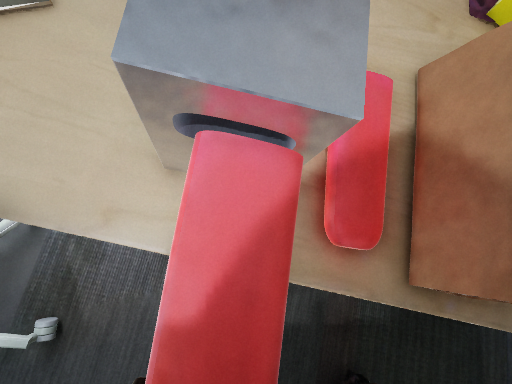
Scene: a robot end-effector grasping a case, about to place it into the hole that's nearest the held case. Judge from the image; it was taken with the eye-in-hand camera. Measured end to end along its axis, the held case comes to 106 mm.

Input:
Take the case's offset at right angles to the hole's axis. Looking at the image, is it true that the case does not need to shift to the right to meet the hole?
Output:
Yes
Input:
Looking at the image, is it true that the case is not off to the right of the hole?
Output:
No
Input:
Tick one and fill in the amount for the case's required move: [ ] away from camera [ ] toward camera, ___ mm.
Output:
Toward camera, 2 mm
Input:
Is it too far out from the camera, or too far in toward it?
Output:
Too far out from the camera, 2 mm.
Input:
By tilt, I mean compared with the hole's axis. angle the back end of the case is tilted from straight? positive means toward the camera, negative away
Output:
+7°
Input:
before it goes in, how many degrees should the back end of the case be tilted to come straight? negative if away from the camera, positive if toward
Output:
-7°
